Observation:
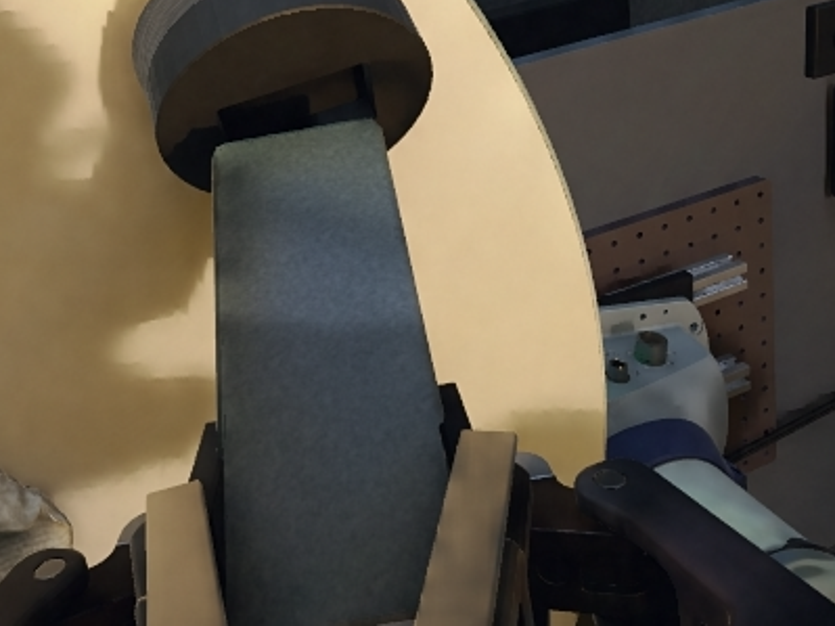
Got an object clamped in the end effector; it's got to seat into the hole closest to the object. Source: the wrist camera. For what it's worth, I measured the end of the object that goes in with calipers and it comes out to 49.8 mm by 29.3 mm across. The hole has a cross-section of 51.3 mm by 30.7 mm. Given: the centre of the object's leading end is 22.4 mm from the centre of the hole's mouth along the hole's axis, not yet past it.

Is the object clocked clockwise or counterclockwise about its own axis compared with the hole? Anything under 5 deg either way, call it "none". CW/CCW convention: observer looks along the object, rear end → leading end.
none

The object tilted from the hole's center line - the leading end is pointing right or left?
right

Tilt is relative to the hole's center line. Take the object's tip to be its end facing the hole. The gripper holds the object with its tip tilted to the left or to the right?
The tip is tilted to the right.

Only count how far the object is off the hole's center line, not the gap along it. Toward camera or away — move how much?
7.8 mm away from the camera.

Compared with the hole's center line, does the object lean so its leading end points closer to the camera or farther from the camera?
farther

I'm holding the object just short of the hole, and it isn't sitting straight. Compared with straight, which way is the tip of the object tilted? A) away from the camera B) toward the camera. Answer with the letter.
A

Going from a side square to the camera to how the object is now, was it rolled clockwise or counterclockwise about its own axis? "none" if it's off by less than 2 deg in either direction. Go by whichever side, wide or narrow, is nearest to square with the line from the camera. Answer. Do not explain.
counterclockwise

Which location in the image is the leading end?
(302, 158)

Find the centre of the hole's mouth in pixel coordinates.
(299, 115)

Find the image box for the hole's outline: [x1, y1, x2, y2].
[213, 61, 377, 165]

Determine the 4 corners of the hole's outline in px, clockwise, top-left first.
(213, 111), (368, 61), (377, 119), (235, 165)

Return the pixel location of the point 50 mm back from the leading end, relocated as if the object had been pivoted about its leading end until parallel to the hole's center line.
(353, 304)

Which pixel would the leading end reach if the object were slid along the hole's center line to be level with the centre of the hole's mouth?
(284, 104)

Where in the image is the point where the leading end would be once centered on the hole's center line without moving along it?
(318, 168)

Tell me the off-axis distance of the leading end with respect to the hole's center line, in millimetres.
8.6 mm
